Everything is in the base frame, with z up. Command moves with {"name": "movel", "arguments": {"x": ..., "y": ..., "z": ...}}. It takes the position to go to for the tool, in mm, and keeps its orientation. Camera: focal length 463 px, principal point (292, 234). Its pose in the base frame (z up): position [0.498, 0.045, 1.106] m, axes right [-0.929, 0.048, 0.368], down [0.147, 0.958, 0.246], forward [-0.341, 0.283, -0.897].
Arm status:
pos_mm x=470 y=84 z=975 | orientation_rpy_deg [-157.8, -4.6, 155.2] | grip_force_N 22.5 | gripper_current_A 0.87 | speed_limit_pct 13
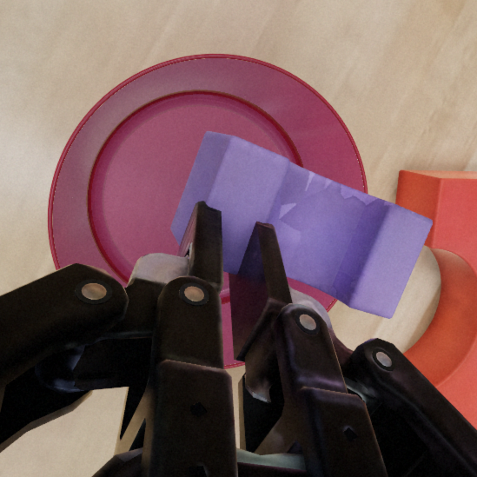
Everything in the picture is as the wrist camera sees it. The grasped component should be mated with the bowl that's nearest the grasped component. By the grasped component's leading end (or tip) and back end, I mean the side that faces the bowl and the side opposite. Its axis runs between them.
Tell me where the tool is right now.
x=470 y=84 z=975
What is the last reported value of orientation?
[-157.8, -4.6, 155.2]
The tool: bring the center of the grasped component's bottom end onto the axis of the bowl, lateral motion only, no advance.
{"name": "movel", "arguments": {"x": 490, "y": 86, "z": 975}}
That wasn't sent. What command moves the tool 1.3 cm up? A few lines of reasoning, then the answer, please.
Now at x=470 y=84 z=975
Move by x=0 y=0 z=13
x: 470 + 0 = 470
y: 84 + 0 = 84
z: 975 + 13 = 988
Answer: {"name": "movel", "arguments": {"x": 470, "y": 84, "z": 988}}
